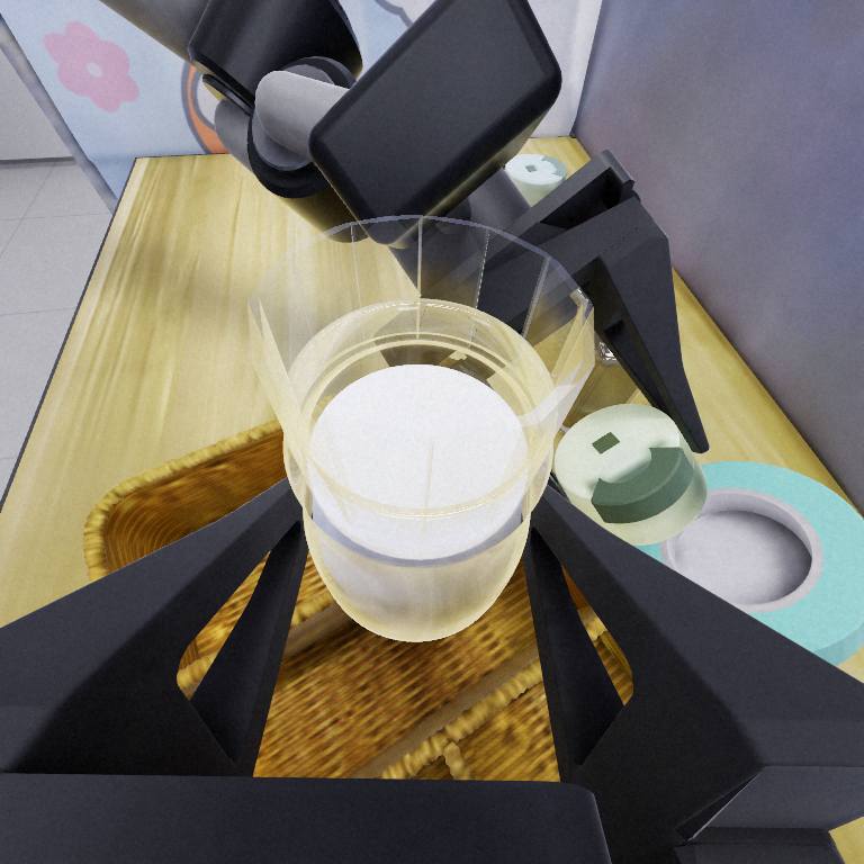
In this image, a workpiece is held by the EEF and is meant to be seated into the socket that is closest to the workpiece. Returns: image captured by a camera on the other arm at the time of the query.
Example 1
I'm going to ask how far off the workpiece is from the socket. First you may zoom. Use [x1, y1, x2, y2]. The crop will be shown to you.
[484, 350, 864, 730]
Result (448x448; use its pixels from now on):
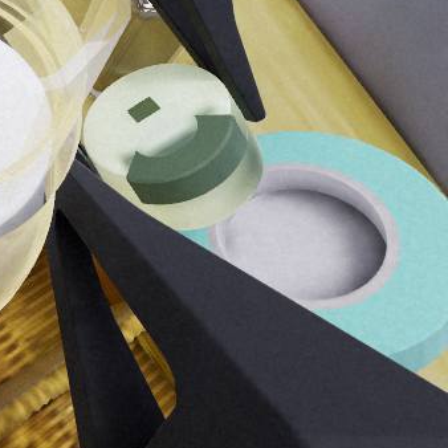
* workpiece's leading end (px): (179, 165)
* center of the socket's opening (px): (292, 229)
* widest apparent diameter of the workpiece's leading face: 155 px
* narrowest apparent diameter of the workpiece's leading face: 120 px
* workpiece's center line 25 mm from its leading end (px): (153, 123)
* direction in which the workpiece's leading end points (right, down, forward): [0.59, 0.62, 0.52]
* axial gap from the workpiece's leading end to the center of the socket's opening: 55.6 mm
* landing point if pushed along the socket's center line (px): (219, 231)
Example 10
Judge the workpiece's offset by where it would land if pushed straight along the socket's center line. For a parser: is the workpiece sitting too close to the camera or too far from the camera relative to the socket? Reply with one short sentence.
It is too far from the camera.
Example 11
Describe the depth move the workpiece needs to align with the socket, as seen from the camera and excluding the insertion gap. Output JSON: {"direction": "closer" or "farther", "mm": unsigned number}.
{"direction": "closer", "mm": 6.7}
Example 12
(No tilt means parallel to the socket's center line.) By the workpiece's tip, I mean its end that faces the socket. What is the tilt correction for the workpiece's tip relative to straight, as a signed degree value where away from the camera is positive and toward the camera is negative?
+4°
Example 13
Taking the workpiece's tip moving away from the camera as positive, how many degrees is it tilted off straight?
-4°
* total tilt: 4°
